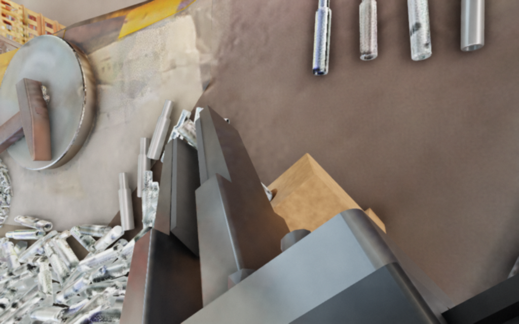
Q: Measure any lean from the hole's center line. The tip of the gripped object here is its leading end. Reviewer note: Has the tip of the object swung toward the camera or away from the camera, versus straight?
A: The tip has swung 6° away from the camera.
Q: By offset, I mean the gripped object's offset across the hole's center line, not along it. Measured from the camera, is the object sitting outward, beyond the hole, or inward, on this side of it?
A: Inward
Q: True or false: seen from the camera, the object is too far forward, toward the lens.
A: True
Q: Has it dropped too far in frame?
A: Yes
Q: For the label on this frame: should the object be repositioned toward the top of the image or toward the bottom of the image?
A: Top
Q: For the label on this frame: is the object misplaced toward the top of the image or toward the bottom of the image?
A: Bottom
